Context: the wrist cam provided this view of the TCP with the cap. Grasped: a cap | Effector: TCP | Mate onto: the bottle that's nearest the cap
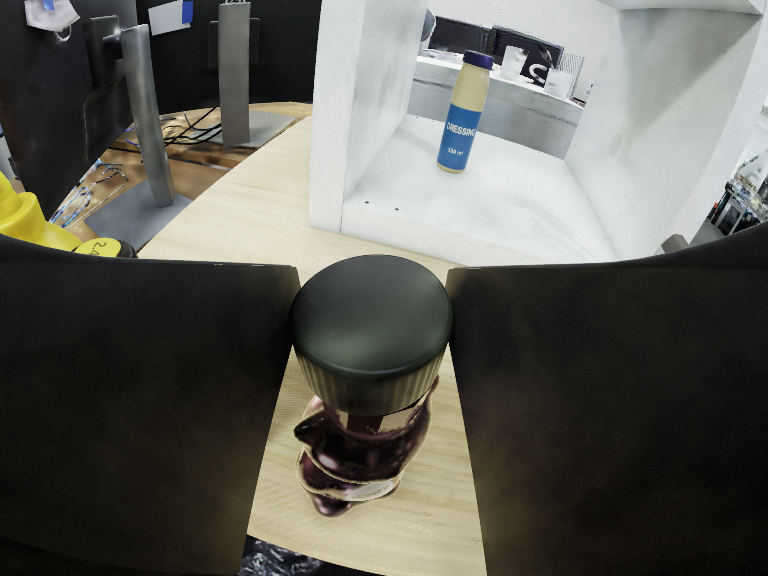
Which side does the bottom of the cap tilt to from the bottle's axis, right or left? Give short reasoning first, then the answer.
Bottom at (370, 349)
20 mm back along its center line: (369, 303)
If it were straight, that would be at (381, 299)
The difference has a component of 10.7 px left
At about 4.48 px/mm, that's 10.7 / 4.48 = 2.4 mm
Its top leans asin(2.4 / 20) = 7° that way, so its bottom points right
=> right
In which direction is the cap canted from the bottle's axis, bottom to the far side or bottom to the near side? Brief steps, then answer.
If it were straight, the cap would be seen about 35° from end-on
It's seen about 31° from end-on
Its top leans 35 - 31 = 4° to the near side, so its bottom points to the far side
=> far side
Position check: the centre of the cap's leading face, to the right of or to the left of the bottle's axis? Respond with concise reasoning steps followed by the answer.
Bottom at (370, 349), bottle at (376, 360)
Gap along the axis ≈ 5.4 mm
Pushed straight on, it lands at (368, 360)
Its miss has a component of 7.7 px left
Scale that way ≈ 3.55 px/mm
Offset = 7.7 / 3.55 = 2.2 mm
=> left
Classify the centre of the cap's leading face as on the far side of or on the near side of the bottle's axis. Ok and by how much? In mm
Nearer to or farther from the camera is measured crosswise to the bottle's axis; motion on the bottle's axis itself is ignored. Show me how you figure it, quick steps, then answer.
Bottom at (370, 349), bottle at (376, 360)
Gap along the axis ≈ 5.4 mm
Pushed straight on, it lands at (368, 360)
Its miss has a component of 1.3 px to the near side
Scale that way ≈ 2.95 px/mm
Offset = 1.3 / 2.95 = 0.4 mm
=> near side, 0.4 mm
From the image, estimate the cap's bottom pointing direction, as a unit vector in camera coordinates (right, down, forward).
[-0.01, 0.66, 0.75]
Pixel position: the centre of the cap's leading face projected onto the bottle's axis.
(379, 350)
